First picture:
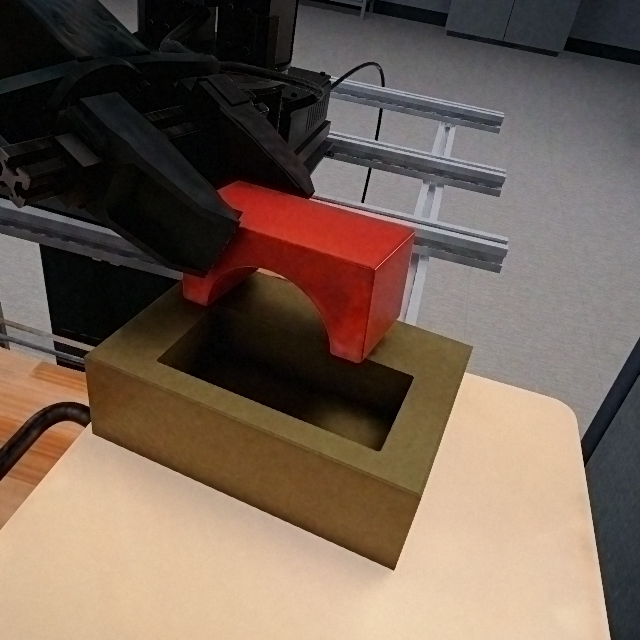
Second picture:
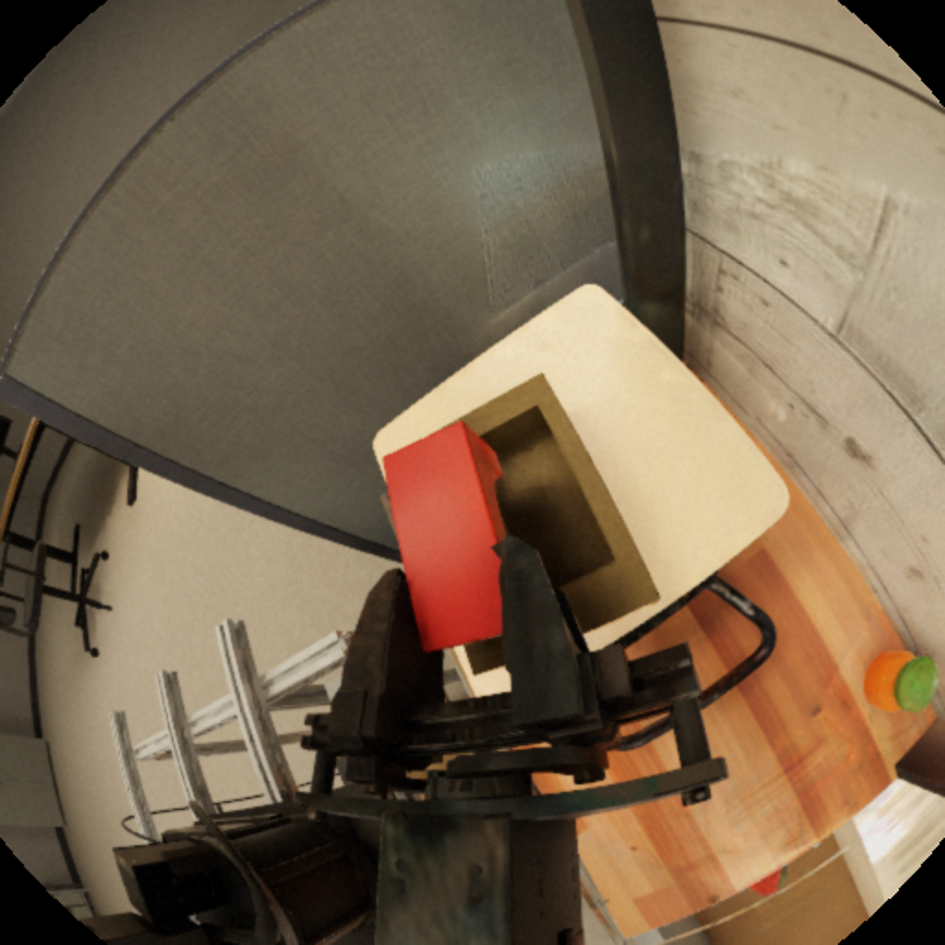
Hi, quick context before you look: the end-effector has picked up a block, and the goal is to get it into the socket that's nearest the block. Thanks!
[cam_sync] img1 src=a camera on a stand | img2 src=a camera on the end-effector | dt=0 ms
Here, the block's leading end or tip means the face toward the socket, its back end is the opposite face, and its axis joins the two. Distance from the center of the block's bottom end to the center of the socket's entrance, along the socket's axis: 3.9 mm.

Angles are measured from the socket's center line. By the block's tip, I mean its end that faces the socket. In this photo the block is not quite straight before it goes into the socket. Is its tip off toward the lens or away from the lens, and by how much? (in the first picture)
Toward the lens, 2°

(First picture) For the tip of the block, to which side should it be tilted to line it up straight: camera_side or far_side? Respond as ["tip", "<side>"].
["tip", "far_side"]

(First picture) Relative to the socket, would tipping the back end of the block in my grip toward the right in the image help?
Yes

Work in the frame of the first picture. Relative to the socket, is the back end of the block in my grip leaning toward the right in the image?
No

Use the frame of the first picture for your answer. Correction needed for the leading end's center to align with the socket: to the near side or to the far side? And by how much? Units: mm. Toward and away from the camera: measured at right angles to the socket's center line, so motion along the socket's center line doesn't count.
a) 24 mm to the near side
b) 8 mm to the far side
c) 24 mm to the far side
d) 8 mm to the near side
a

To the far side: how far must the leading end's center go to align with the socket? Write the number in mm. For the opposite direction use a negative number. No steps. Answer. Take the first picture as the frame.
-24

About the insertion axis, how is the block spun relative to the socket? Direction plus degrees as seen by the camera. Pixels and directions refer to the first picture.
CW 6°

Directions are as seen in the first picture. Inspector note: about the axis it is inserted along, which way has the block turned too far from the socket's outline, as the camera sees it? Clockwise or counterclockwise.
clockwise
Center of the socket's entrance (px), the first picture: (288, 368)
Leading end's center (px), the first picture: (291, 308)
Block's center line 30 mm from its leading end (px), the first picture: (296, 217)
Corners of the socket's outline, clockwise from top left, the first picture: (155, 360), (217, 303), (414, 376), (380, 452)
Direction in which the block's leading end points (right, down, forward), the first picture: [-0.07, 0.83, 0.55]
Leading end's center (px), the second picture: (482, 546)
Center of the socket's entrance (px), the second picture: (532, 496)
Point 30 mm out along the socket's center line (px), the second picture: (503, 465)
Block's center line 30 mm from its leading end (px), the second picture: (442, 534)
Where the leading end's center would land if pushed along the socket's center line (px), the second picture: (486, 549)
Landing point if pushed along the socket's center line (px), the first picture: (289, 318)
